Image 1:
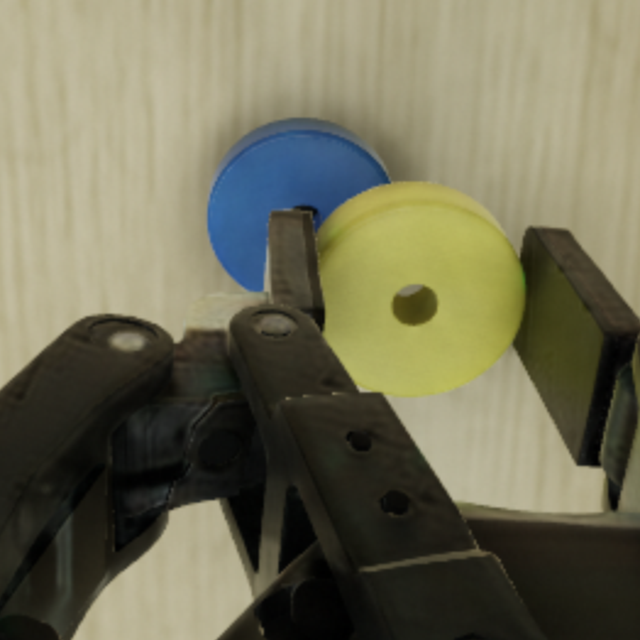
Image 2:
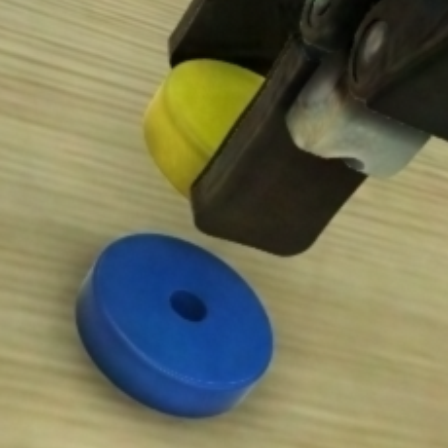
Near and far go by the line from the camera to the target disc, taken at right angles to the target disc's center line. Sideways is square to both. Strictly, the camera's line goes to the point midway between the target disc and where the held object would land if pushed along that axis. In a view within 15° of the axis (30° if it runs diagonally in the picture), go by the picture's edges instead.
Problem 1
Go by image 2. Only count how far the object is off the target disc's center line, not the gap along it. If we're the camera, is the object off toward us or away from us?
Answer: away from us

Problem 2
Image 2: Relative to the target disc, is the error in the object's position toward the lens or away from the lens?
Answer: Away from the lens

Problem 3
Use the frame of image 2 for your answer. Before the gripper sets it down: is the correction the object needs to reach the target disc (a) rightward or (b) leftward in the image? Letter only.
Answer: a

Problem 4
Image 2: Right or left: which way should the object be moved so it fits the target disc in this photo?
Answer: right
